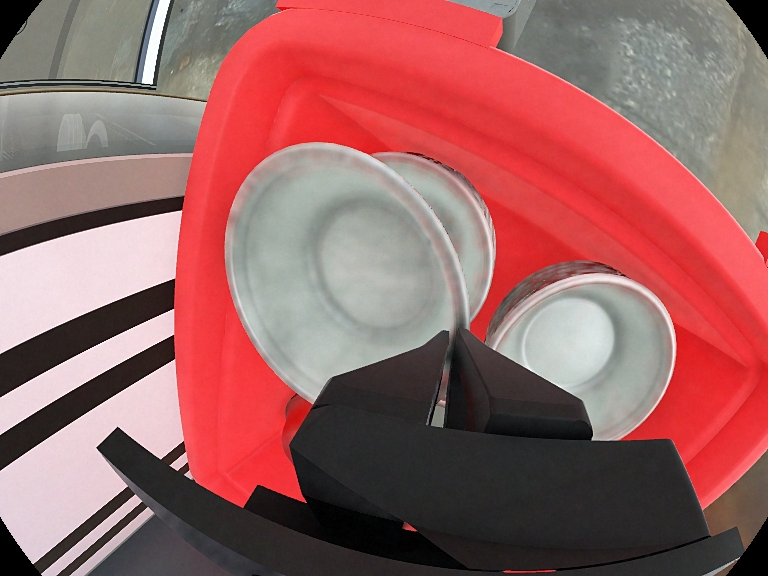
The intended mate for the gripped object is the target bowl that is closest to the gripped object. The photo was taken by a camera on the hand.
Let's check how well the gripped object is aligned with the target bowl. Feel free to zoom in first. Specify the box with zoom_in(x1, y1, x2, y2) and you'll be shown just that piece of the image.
zoom_in(110, 40, 500, 430)
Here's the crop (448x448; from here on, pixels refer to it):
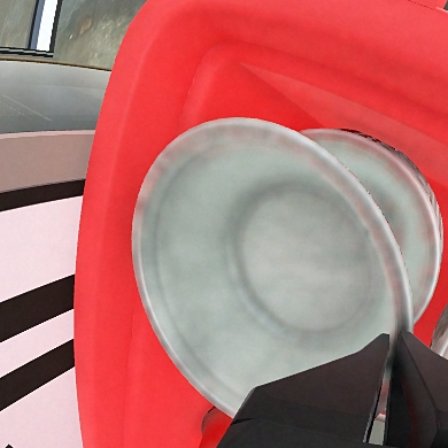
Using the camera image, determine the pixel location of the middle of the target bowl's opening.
x=316, y=252
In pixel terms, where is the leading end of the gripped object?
x=300, y=263
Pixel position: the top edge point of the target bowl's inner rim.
x=316, y=139
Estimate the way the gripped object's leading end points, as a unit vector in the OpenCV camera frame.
[0.47, -0.35, 0.81]
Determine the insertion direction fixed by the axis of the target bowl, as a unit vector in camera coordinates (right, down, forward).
[0.35, -0.30, 0.89]
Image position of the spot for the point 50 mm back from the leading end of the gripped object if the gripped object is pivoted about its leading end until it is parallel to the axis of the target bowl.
x=254, y=293
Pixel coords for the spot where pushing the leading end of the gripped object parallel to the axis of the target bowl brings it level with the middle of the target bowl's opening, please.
x=318, y=252
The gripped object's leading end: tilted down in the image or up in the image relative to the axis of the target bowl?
Up
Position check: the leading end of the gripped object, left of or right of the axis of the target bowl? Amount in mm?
Right, 1 mm
